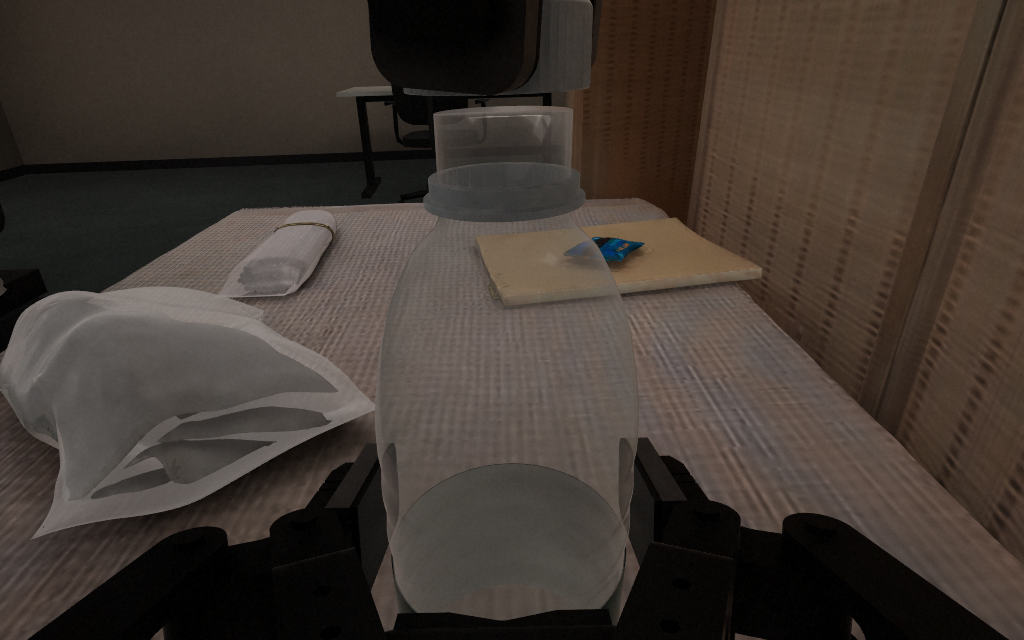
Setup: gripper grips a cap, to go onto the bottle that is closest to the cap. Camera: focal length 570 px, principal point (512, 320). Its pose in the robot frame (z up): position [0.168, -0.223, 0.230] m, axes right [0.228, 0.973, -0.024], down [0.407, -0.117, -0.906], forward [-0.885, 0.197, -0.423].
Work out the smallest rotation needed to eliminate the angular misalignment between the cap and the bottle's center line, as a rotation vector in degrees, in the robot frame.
[0, 0, 0]
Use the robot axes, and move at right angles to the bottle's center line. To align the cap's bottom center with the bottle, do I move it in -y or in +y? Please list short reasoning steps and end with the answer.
Move right ≈ 1.0 mm, along [0.21, 0.98, 0.00]
Move away from the camera ≈ 10.1 mm, along [-0.98, 0.21, 0.00]
y: 1.0 × 0.98 + 10.1 × 0.21 = 3.1 mm
=> +y
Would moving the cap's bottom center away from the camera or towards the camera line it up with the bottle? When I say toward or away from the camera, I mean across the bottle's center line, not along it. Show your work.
Bottom at (497, 89), bottle at (503, 110)
Gap along the axis ≈ 4.2 mm
Pushed straight on, it lands at (497, 116)
Its miss has a component of 5.3 px towards the camera
Scale that way ≈ 0.53 px/mm
Offset = 5.3 / 0.53 = 10.0 mm
=> away
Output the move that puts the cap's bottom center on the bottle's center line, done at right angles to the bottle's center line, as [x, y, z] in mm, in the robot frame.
[-9.7, 3.1, 0.0]
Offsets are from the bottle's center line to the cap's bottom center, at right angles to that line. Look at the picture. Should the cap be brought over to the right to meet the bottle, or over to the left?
right
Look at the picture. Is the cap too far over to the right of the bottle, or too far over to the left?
left
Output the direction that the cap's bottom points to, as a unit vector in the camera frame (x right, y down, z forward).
[0.03, 0.91, 0.42]
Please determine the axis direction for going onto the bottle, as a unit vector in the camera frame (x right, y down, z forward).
[0.02, 0.91, 0.42]
